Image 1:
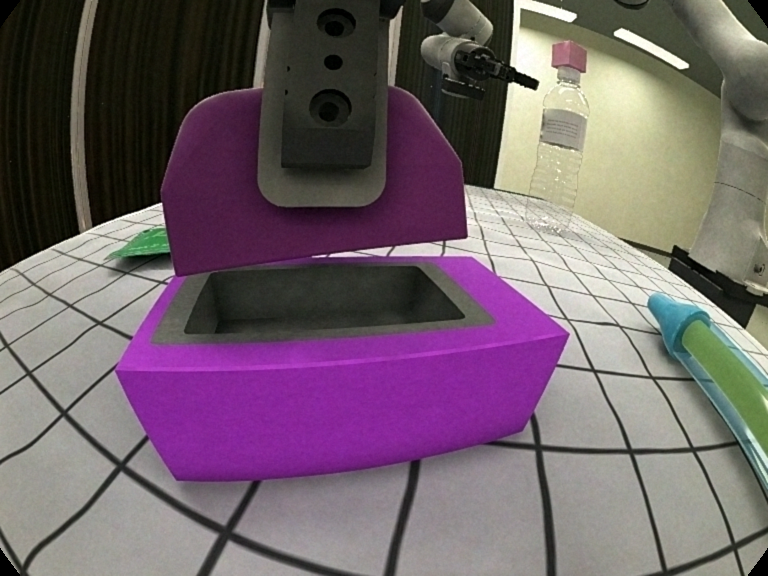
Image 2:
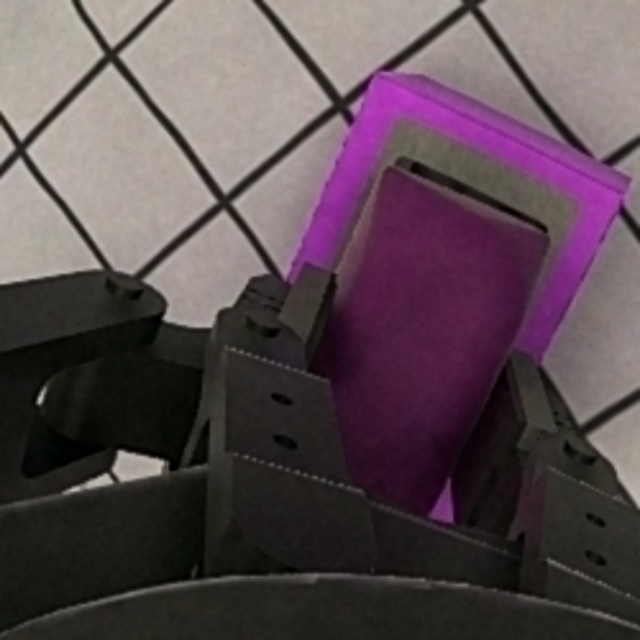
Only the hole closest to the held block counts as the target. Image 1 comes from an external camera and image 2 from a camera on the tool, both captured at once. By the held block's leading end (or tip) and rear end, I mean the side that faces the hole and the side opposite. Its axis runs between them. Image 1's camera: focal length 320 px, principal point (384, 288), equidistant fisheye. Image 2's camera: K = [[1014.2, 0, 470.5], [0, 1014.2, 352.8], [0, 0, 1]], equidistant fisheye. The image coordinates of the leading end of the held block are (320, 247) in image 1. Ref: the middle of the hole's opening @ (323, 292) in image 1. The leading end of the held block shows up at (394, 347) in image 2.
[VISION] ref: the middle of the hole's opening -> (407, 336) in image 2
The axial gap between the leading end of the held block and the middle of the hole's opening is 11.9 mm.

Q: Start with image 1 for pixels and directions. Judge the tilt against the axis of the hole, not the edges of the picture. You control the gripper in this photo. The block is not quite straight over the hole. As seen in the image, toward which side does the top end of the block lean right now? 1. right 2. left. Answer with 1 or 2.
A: 2
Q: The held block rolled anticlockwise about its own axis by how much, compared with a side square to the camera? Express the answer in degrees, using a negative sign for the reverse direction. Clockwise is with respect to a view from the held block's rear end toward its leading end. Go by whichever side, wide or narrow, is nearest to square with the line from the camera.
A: 5
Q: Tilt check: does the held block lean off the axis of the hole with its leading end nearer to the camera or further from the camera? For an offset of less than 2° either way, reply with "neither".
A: nearer
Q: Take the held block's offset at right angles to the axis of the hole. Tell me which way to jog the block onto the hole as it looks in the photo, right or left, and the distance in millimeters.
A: Right, 0.9 millimeters
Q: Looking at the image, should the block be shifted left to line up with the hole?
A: No
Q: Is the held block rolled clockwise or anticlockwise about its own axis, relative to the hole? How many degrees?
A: anticlockwise, 1°
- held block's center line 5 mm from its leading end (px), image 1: (318, 227)
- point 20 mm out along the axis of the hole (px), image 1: (325, 214)
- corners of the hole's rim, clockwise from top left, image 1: (211, 271), (419, 265), (468, 318), (180, 334)
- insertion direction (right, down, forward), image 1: [-0.09, 0.90, 0.43]
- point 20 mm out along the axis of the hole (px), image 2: (380, 362)
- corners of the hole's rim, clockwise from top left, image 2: (399, 151), (554, 228), (415, 506), (276, 433)
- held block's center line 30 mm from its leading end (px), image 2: (398, 393)
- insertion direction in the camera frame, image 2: [0.18, -0.25, 0.95]
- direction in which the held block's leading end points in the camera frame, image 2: [-0.09, -0.25, 0.96]
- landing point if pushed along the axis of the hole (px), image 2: (409, 332)
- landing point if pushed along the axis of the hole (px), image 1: (319, 292)
